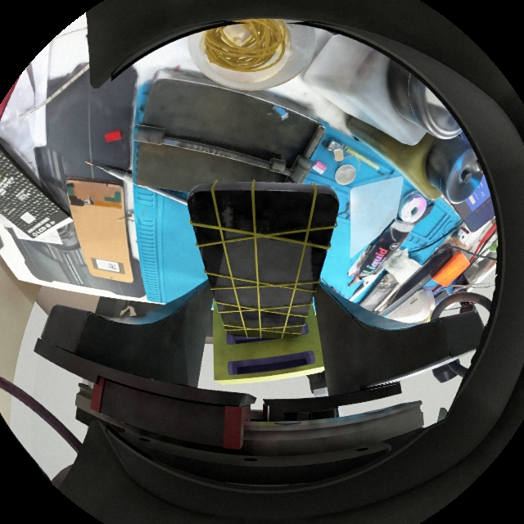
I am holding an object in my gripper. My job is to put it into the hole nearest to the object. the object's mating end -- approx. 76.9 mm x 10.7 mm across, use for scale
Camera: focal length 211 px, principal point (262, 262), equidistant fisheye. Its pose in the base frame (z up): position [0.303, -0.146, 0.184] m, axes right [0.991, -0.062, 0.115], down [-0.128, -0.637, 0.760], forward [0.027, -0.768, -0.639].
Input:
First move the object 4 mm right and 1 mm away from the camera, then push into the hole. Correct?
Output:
No. Tilt the object's tail end 4.9° left and 2.4° towards the camera, pivoting on its leading end. Turn it 8.6° counterclockwise, as seen from its tail end. Then make that move, and slide it straight in.

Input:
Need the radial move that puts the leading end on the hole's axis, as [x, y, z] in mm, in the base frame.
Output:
[4.1, 0.1, -1.4]

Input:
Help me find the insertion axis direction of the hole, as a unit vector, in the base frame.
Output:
[0.02, -1.00, 0.00]

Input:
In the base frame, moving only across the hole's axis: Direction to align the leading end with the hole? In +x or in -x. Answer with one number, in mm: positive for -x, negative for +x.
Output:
-4

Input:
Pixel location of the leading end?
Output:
(263, 334)

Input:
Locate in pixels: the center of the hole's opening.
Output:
(267, 333)

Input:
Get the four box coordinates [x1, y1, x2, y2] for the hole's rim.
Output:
[230, 322, 305, 343]

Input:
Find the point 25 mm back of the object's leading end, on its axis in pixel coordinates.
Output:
(263, 324)

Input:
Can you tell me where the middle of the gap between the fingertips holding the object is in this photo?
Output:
(263, 278)

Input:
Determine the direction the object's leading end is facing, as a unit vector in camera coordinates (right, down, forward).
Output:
[0.01, 0.68, 0.73]

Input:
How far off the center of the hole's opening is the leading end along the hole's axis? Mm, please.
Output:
Can't tell exactly from this far: about 0 to 12 mm. A closer look would settle it.

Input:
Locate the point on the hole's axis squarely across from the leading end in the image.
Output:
(267, 332)

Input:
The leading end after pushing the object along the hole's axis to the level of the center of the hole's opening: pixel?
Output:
(263, 335)
